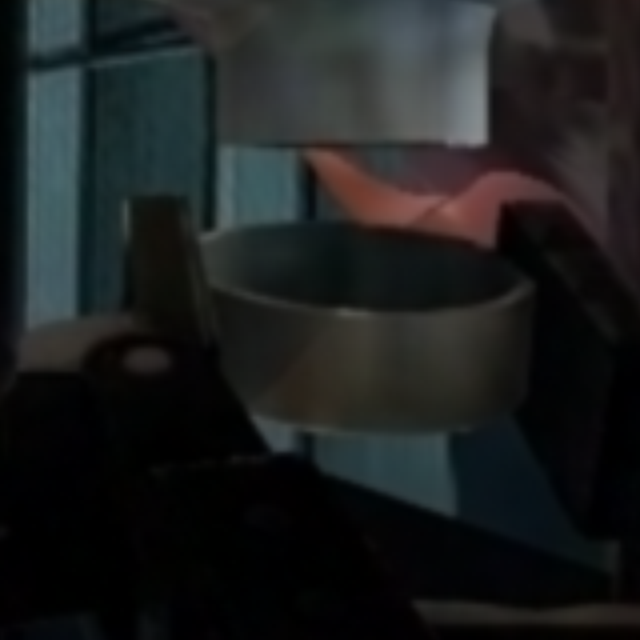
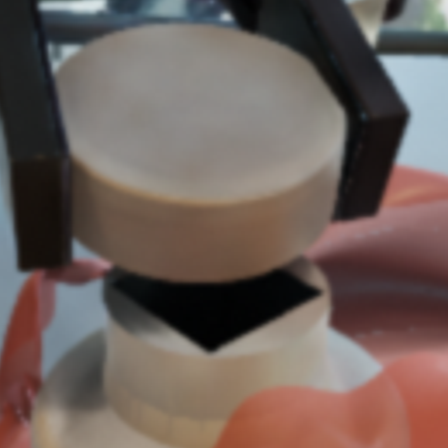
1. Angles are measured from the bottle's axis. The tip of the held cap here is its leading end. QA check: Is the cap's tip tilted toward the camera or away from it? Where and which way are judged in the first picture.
The tip is tilted 12° toward the camera.

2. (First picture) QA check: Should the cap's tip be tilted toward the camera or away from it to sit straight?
The tip should be tilted 12° away from the camera.

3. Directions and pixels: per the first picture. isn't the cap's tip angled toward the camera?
yes

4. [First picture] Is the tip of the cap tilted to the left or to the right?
The tip is tilted to the right.

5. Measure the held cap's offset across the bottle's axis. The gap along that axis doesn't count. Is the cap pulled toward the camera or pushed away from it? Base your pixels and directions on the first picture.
pulled

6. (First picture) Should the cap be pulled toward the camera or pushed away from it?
pushed

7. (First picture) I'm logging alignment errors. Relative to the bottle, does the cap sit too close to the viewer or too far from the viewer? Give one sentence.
It sits too close to the viewer.
